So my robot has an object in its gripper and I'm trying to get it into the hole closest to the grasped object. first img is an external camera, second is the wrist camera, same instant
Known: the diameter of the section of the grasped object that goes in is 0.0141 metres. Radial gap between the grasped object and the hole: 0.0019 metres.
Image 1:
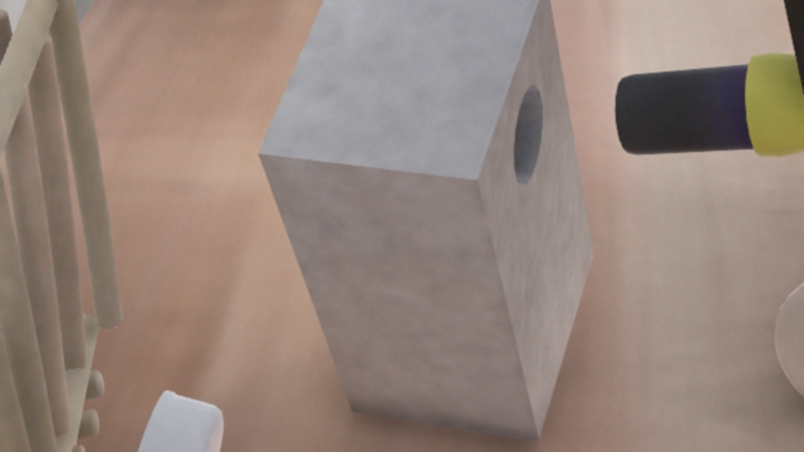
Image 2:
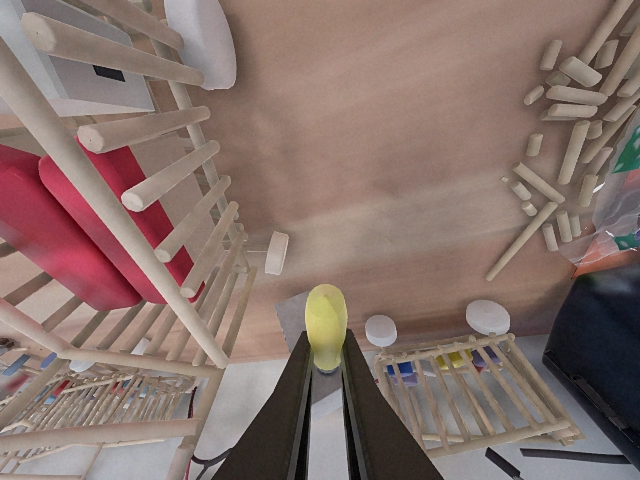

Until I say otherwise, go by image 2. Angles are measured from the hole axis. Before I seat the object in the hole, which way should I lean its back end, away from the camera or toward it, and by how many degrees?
Away from the camera, by 11 degrees.
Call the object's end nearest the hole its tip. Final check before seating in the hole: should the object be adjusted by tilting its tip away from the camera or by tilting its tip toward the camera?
It should be adjusted by tilting its tip 11° toward the camera.
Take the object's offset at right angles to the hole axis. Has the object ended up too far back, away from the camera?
No
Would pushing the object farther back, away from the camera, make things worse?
No
